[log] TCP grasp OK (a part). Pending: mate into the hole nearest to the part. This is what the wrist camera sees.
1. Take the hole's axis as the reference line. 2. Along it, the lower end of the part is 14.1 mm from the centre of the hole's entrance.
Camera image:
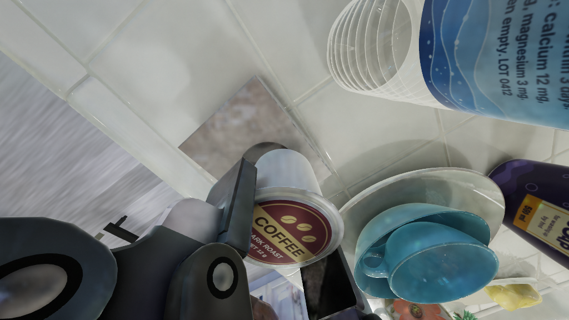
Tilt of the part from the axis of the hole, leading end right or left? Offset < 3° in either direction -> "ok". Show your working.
Leading end at x=283, y=173
30 mm back along its center line: x=282, y=208
If it were straight, that would be at x=287, y=205
The difference has a component of 5.5 px left
At about 2.05 px/mm, that's 5.5 / 2.05 = 2.7 mm
Its tail end leans asin(2.7 / 30) = 5° that way, so its leading end points right
Answer: Right
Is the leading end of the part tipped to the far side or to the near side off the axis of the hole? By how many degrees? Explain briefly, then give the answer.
Leading end at x=283, y=173
30 mm back along its center line: x=282, y=208
If it were straight, that would be at x=287, y=205
The difference has a component of 2.7 px to the far side
At about 1.58 px/mm, that's 2.7 / 1.58 = 1.7 mm
Its tail end leans asin(1.7 / 30) = 3° that way, so its leading end points to the near side
Answer: Near side, 3°
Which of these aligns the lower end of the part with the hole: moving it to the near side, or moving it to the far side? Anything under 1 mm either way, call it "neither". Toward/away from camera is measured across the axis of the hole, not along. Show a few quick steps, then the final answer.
Leading end at x=283, y=173, hole at x=268, y=168
Gap along the axis ≈ 14.1 mm
Pushed straight in, it lands at x=281, y=163
Its miss has a component of 4.1 px to the near side
Scale that way ≈ 1.22 px/mm
Offset = 4.1 / 1.22 = 3.4 mm
Answer: Far side
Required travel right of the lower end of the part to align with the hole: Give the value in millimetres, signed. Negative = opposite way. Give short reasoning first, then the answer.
Leading end at x=283, y=173, hole at x=268, y=168
Gap along the axis ≈ 14.1 mm
Pushed straight in, it lands at x=281, y=163
Its miss has a component of 13.3 px right
Scale that way ≈ 1.39 px/mm
Offset = 13.3 / 1.39 = 9.6 mm
Answer: -9.6
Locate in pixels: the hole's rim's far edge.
x=270, y=191
